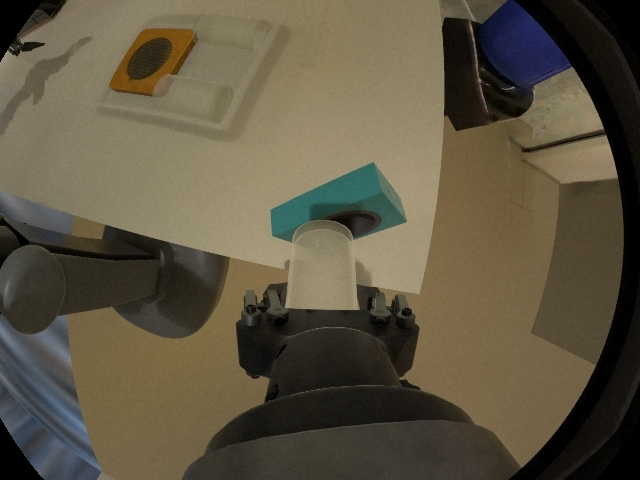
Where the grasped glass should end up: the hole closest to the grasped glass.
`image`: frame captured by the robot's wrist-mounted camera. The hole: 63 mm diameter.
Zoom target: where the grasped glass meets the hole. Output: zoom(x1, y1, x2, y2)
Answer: zoom(240, 150, 420, 330)
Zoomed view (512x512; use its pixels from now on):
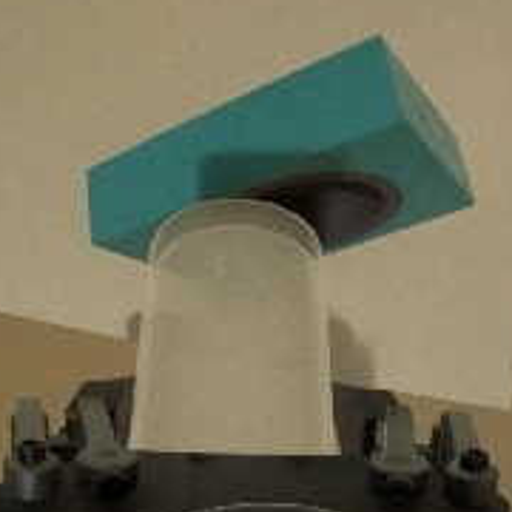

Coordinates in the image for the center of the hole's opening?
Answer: (303, 218)

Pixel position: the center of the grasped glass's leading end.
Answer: (236, 250)

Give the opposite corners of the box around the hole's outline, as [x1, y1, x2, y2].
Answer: [221, 180, 385, 250]

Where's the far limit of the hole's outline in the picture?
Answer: (305, 247)

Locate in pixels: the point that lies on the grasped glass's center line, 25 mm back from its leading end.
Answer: (234, 308)

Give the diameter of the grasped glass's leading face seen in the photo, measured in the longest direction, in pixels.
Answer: 163

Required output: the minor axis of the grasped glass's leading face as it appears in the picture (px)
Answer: 101

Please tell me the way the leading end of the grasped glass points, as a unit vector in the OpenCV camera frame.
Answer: [0.02, -0.79, 0.61]

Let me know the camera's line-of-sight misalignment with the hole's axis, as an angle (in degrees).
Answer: 68

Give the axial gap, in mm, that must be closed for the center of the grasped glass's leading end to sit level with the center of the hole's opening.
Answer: 10.4 mm

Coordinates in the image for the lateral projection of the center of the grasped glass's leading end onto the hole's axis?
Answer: (308, 244)

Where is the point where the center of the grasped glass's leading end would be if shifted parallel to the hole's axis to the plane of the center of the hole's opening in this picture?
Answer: (232, 224)

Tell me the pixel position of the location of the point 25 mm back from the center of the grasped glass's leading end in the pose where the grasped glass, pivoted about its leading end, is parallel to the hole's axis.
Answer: (246, 316)

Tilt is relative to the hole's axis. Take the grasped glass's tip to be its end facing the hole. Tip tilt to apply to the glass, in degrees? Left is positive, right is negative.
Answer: +7°

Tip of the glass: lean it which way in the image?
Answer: Left

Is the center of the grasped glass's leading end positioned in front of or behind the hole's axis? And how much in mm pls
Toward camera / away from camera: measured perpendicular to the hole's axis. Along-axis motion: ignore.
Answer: Hard to tell from this view: probably between 15.0 mm in front and 3.0 mm in front. I'd look again from closer, or from another side.

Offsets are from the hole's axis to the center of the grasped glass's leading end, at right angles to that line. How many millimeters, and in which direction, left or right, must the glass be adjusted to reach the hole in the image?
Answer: 26.6 mm, right

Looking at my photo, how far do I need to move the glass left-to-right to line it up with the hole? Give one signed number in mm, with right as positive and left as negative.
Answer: +26.6 mm

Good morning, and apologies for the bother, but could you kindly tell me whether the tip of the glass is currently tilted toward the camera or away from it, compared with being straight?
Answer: Away
